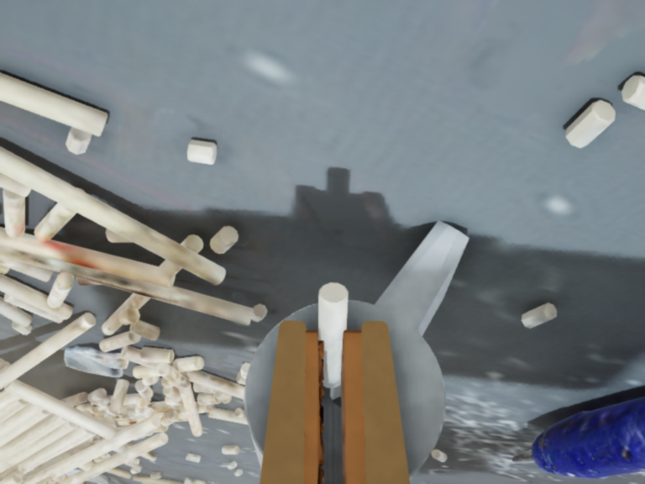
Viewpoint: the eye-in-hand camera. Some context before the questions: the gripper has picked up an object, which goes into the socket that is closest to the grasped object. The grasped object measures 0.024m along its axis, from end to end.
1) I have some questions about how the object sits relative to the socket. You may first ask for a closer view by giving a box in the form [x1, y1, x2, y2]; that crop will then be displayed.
[250, 260, 450, 460]
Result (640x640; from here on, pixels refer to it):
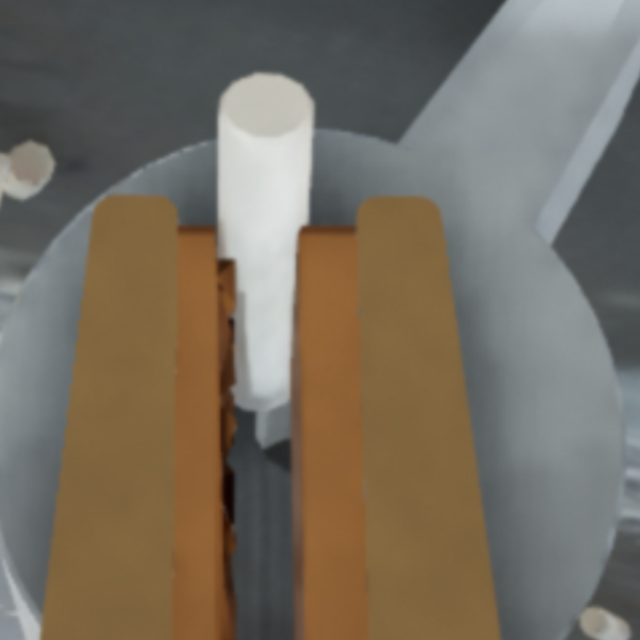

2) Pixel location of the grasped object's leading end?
(258, 378)

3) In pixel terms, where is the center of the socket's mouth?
(304, 426)

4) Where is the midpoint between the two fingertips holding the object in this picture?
(263, 268)

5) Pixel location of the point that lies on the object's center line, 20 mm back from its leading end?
(265, 151)

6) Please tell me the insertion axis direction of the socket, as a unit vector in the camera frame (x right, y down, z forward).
[-0.02, 0.44, 0.90]

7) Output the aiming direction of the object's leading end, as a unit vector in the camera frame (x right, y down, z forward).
[-0.01, 0.70, 0.72]

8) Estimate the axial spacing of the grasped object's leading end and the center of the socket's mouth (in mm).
11.2 mm

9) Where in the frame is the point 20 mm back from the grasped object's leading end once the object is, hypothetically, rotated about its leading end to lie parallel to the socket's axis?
(270, 262)

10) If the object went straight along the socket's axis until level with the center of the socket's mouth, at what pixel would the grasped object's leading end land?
(252, 431)

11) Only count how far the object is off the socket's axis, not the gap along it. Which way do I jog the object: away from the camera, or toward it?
away

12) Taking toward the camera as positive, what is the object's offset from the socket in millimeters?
0.8 mm

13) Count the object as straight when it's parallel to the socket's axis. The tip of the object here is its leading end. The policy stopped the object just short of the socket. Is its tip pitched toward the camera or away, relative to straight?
Its tip is pitched toward the camera.

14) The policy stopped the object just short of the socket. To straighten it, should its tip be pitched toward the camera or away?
Its tip should be pitched away from the camera.

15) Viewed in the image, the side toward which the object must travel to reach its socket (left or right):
Right

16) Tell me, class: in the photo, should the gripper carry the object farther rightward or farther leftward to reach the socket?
It should carry it farther rightward.

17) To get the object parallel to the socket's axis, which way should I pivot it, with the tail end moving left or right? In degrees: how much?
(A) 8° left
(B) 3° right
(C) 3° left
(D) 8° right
B
